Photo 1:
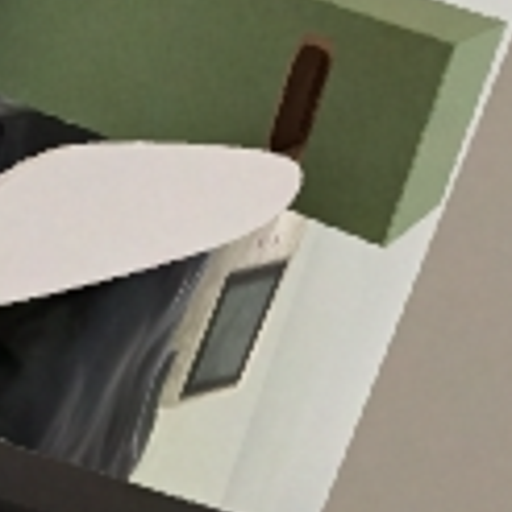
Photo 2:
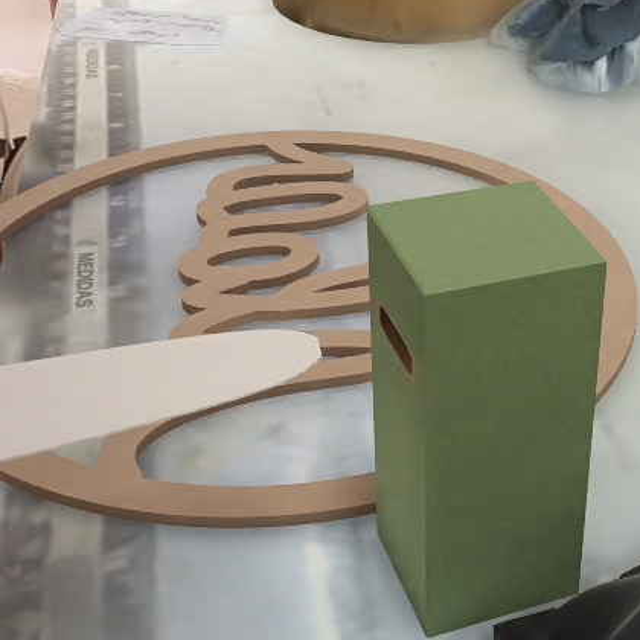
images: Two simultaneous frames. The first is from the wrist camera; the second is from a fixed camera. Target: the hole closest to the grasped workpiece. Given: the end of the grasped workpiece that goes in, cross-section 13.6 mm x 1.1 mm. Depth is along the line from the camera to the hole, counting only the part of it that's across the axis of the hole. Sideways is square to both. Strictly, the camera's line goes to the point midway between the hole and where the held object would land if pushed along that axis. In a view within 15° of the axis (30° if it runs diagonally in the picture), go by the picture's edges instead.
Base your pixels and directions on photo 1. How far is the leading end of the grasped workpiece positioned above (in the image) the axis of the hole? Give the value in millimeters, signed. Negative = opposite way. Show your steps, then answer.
Leading end at (291, 194), hole at (298, 104)
Gap along the axis ≈ 15.1 mm
Pushed straight in, it lands at (327, 173)
Its miss has a component of 74.7 px down in the image
Scale that way ≈ 6.95 px/mm
Offset = 74.7 / 6.95 = 10.7 mm
Answer: -10.7
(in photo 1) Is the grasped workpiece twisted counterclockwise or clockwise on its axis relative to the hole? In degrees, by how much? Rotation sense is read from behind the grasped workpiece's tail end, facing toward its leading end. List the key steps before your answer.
Across its leading end, its midline runs from (279, 213) to (304, 174)
Matched to the hole, that would run from (283, 215) to (299, 172)
So it's rolled about 13° clockwise
Answer: Clockwise, 13°
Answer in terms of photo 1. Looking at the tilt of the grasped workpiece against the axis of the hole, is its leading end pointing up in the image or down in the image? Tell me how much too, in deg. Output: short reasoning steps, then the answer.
Leading end at (291, 194)
50 mm back along its center line: (103, 218)
If it were straight, that would be at (127, 288)
The difference has a component of 72.7 px up in the image
At about 9.54 px/mm, that's 72.7 / 9.54 = 7.6 mm
Its tail end leans asin(7.6 / 50) = 9° that way, so its leading end points down in the image
Answer: Down, 9°
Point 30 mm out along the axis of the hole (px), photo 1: (217, 138)
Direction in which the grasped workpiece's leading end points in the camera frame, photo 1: [0.55, -0.07, 0.83]
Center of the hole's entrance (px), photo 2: (395, 339)
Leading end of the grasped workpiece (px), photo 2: (319, 347)
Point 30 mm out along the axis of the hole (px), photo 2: (219, 374)
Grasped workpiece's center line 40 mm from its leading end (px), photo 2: (57, 401)
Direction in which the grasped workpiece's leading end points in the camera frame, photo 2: [0.95, -0.20, 0.25]
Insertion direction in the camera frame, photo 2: [0.90, -0.18, 0.39]
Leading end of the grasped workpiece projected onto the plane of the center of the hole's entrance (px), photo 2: (410, 329)
